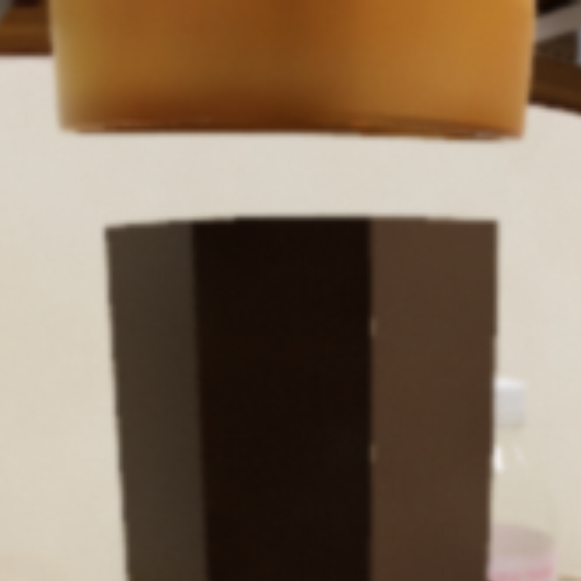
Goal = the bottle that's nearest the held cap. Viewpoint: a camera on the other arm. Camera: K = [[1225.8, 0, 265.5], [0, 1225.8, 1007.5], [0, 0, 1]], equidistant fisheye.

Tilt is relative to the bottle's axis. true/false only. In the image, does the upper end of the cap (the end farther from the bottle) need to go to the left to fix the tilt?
true

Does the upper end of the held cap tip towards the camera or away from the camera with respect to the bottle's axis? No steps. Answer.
Towards

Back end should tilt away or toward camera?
away
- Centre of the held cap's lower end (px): (290, 128)
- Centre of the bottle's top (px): (307, 217)
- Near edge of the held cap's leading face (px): (288, 121)
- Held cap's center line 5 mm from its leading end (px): (292, 64)
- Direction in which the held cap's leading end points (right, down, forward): [-0.01, 0.77, 0.64]
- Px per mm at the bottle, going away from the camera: 0.3
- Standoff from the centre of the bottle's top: 6.9 mm
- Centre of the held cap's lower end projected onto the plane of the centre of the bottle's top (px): (293, 217)
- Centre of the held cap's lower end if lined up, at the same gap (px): (305, 125)
